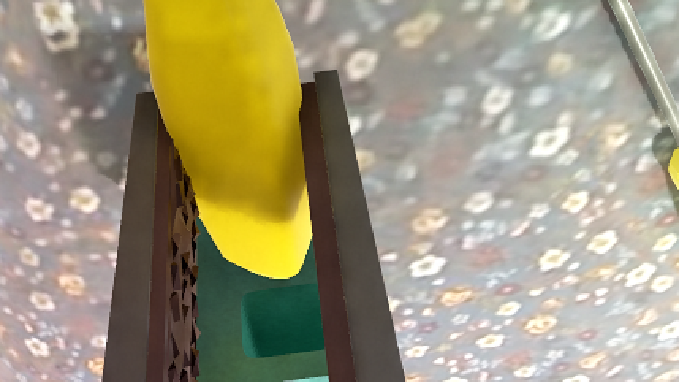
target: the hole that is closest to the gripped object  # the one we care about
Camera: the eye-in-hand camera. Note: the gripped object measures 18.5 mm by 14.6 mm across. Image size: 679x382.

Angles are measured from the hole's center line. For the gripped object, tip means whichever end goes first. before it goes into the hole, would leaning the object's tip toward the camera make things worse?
no

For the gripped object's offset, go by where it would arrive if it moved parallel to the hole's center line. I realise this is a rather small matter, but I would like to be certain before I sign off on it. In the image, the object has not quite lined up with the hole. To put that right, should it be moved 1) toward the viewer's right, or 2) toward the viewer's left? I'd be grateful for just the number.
1

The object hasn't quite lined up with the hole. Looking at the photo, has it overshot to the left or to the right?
It has overshot to the left.

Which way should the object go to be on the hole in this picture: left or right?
right

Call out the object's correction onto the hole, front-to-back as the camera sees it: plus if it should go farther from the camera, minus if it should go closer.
-3.9 mm

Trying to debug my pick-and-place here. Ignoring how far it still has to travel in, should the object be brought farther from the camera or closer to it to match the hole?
Closer

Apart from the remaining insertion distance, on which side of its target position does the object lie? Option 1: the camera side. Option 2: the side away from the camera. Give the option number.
2

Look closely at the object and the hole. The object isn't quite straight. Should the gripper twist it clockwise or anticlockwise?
anticlockwise

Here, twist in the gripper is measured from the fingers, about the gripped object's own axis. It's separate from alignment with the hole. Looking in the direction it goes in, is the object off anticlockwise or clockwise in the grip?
clockwise

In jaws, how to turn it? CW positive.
-24°

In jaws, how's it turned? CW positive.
+24°
